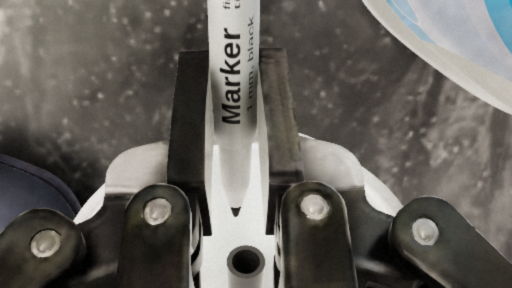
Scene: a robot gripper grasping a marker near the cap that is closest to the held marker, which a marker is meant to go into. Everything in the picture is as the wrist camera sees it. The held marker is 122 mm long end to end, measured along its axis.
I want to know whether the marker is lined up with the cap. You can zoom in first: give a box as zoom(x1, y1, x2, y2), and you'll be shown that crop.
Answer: zoom(160, 110, 320, 270)
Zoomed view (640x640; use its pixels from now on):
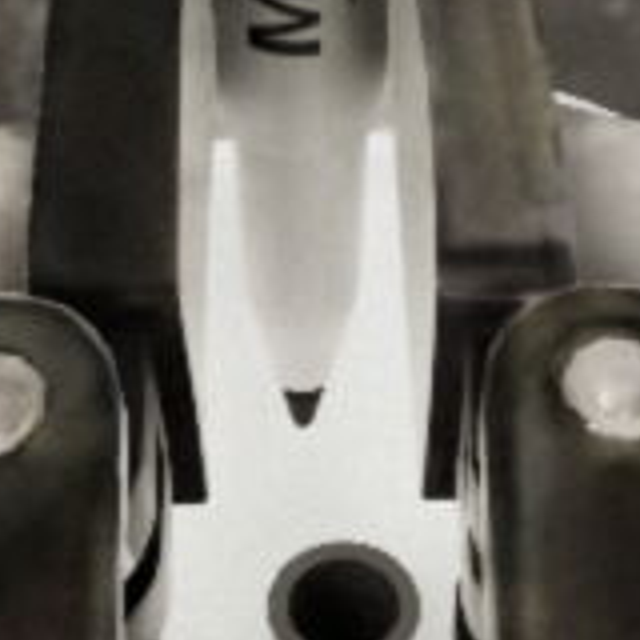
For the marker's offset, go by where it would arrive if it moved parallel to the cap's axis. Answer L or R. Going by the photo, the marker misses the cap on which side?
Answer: L
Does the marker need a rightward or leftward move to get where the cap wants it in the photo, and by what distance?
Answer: Rightward, 3.4 mm
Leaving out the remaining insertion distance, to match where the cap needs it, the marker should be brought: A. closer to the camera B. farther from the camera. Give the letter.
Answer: B
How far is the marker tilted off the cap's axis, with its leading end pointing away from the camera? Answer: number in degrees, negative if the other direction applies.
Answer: 1.1
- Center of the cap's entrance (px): [343, 606]
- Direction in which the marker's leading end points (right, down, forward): [-0.02, 0.68, 0.74]
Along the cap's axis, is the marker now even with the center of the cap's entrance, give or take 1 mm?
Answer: No
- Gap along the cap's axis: 28.3 mm
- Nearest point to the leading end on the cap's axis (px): [349, 400]
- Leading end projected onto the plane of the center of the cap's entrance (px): [302, 628]
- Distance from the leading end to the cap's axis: 4.0 mm
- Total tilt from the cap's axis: 1.2°
